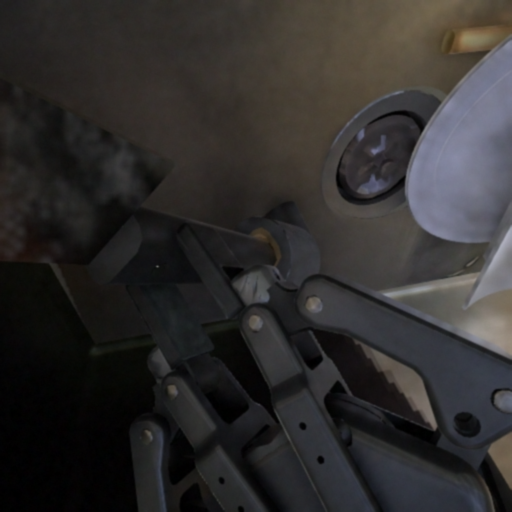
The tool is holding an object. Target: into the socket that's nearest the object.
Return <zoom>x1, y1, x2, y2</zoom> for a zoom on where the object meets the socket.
<zoom>210, 200, 320, 310</zoom>
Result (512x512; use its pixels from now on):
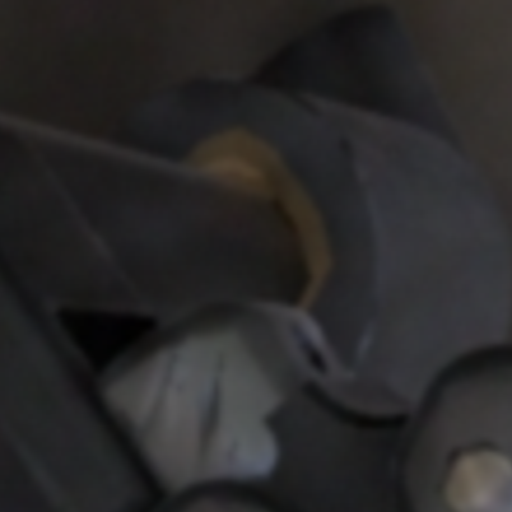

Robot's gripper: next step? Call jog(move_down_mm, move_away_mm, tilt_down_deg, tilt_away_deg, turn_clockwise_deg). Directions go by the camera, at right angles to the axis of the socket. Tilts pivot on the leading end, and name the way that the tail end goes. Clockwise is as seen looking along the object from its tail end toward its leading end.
jog(-1.8, 4.3, 0, 9, 0)

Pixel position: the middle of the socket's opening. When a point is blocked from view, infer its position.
(206,268)

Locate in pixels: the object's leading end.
(215,283)

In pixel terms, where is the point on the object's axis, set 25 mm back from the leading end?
(130,274)

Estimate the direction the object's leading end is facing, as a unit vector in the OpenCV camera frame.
[0.41, 0.06, 0.91]

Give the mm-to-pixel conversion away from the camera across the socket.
6.0

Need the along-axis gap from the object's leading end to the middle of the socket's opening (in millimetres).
3.8 mm

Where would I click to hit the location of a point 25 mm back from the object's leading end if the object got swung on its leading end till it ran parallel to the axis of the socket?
(102,272)

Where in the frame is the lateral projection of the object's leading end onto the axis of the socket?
(191,267)

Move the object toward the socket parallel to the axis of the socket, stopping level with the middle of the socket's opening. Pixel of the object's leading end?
(231,284)
